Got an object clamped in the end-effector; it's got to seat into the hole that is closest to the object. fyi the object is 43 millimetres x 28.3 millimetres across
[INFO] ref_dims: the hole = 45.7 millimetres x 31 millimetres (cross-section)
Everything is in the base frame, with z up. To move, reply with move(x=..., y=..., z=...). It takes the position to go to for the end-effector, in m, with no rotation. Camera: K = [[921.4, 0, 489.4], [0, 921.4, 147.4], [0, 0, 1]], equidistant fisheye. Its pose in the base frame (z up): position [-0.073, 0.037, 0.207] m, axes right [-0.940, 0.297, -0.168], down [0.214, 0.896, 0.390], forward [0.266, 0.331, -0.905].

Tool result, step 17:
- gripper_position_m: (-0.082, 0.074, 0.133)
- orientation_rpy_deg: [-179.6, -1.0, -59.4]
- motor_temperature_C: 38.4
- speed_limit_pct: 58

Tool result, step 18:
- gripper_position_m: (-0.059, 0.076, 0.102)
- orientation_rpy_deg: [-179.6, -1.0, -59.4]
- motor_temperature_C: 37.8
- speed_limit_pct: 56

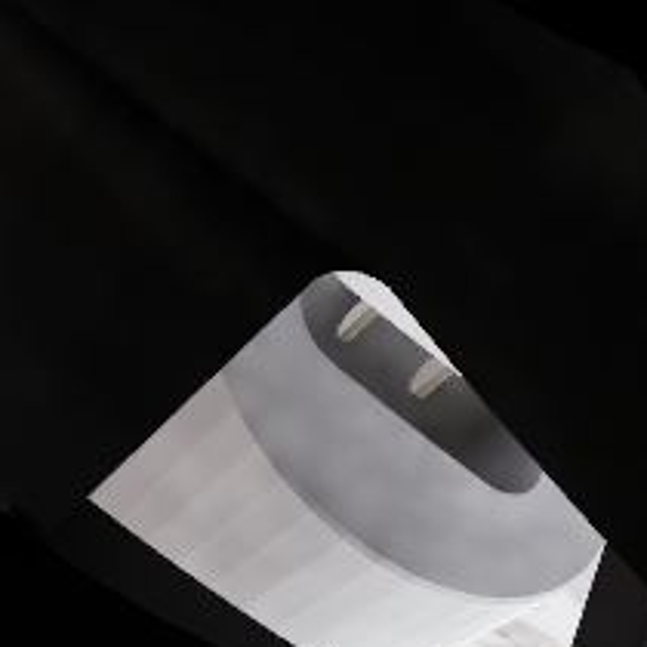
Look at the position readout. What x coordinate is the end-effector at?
-0.059

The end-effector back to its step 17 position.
move(x=-0.082, y=0.074, z=0.133)

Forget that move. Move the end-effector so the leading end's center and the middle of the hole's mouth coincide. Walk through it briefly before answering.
Now at (-0.059, 0.076, 0.102)
Move by (-0.002, 0.009, -0.013)
x: -0.059 - 0.002 = -0.061
y: 0.076 + 0.009 = 0.085
z: 0.102 - 0.013 = 0.089
Final answer: move(x=-0.061, y=0.085, z=0.089)
